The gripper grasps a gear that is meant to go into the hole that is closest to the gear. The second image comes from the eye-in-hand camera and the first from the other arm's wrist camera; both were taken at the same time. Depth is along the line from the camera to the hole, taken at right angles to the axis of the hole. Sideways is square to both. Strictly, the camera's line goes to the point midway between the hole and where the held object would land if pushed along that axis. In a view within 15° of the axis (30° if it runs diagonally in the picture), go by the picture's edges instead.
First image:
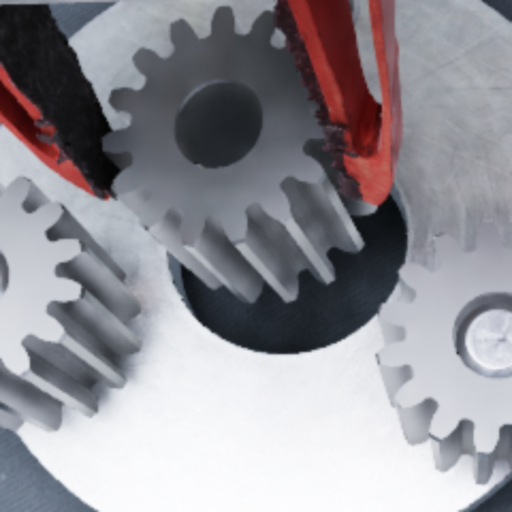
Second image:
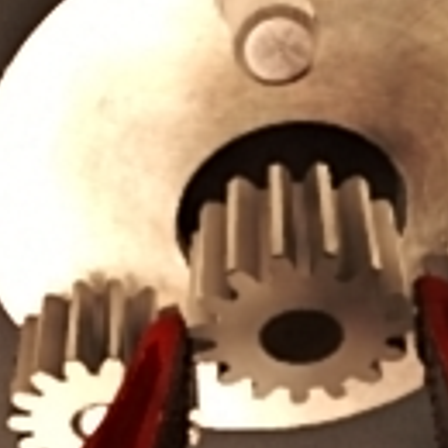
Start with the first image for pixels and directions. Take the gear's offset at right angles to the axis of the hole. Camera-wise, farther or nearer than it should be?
Farther
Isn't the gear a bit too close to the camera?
No
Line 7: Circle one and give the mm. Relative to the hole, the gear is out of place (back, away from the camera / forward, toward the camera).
Back, away from the camera, 2 mm
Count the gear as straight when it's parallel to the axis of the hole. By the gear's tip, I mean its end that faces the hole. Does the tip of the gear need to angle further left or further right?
Further left
